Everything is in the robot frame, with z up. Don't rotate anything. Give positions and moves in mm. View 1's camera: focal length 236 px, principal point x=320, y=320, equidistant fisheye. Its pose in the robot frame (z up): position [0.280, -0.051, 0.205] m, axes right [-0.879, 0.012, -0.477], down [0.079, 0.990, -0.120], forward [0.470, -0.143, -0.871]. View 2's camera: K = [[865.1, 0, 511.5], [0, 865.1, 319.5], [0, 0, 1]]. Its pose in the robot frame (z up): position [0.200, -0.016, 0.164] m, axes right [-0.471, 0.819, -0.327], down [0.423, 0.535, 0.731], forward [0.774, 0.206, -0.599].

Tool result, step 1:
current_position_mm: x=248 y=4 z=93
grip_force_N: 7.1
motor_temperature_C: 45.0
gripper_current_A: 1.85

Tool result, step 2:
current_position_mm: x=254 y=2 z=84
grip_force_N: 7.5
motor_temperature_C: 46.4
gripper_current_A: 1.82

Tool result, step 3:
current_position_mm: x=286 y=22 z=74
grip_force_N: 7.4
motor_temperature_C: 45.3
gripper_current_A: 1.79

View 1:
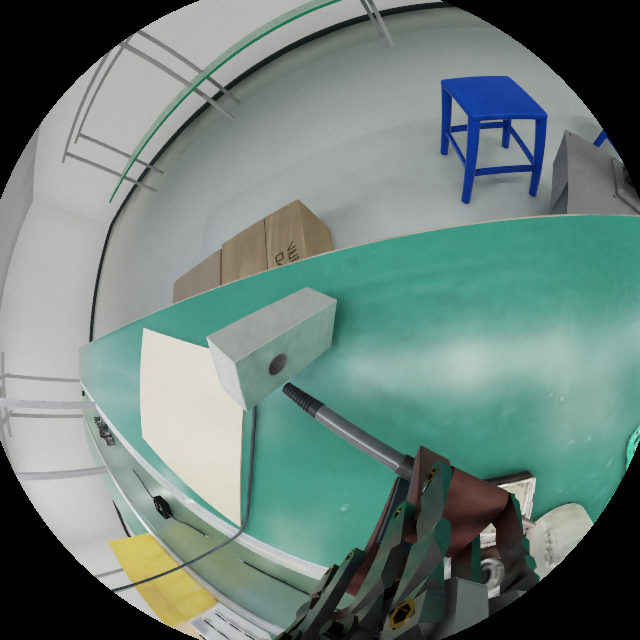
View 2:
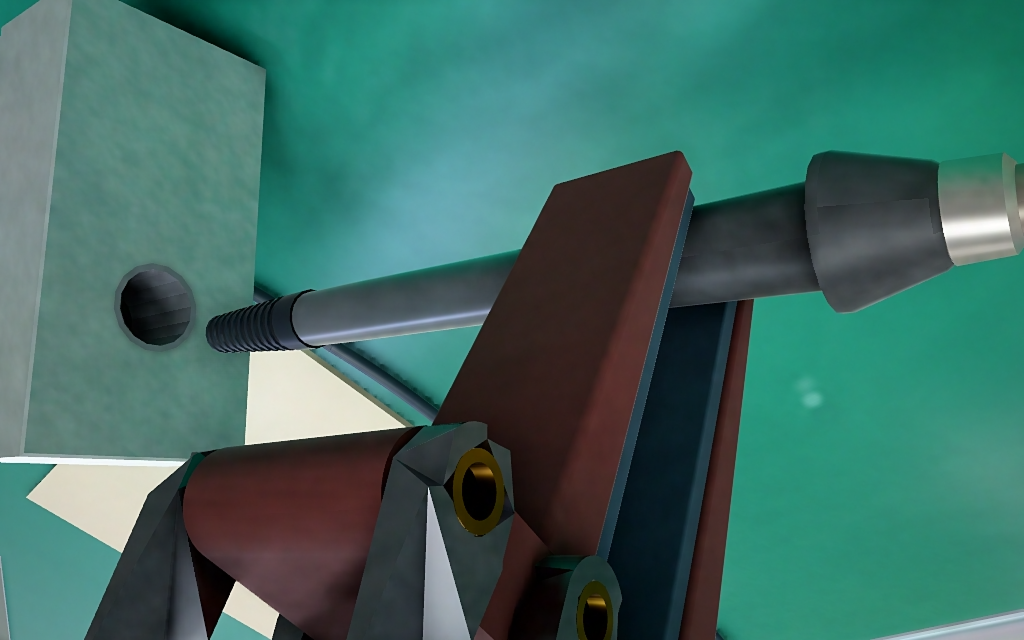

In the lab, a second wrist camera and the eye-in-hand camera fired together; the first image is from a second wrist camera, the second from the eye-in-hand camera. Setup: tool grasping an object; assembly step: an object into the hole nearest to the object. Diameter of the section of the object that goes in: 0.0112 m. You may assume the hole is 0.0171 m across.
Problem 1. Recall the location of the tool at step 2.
x=254 y=2 z=84
